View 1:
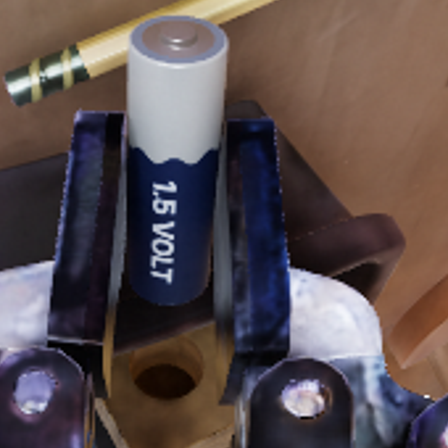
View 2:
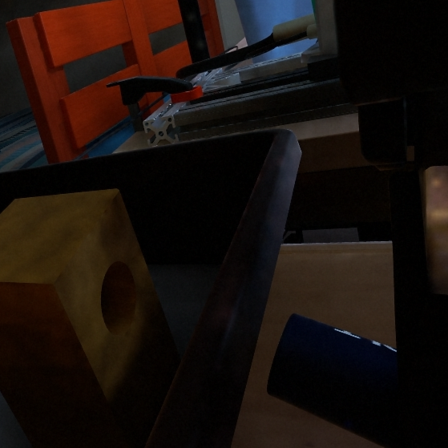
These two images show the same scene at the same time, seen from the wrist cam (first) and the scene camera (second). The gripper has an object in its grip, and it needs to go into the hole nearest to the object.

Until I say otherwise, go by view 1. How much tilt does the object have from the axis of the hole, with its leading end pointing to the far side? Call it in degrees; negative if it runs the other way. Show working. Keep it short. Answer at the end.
If it were straight, the object would be seen about 24° from end-on
It's seen about 42° from end-on
Its tail end leans 42 - 24 = 18° to the far side, so its leading end points to the near side
=> -18

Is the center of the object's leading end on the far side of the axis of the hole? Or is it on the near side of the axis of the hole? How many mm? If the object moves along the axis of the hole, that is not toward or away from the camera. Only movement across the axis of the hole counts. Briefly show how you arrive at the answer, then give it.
View 1: leading end at (168, 276), hole at (166, 365)
View 2: leading end at (279, 352), hole at (119, 298)
Let g be the gap along the axis, d the offset away from view 1's camera, and s the offset to the right in view 1
s ≈ -0.9 mm
In view 1 it looks 15.8 mm out along the axis: 0.3 g + 0.96 d + 0.01 s = 15.8
In view 2 it looks 26.5 mm out along the axis: 0.88 g + 0.09 d - 0.46 s = 26.5
Solving: g = 28.9 mm, d = 7.4 mm
=> 7.4 mm to the far side
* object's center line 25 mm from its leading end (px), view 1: (173, 170)
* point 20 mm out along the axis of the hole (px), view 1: (169, 333)
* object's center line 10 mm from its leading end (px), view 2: (349, 380)
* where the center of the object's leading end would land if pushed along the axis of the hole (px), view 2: (124, 335)
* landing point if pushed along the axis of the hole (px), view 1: (164, 330)

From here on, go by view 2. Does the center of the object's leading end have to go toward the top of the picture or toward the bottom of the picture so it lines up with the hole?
up

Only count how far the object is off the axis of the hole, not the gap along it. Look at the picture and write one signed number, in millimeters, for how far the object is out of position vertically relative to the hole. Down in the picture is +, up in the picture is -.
+7.2 mm
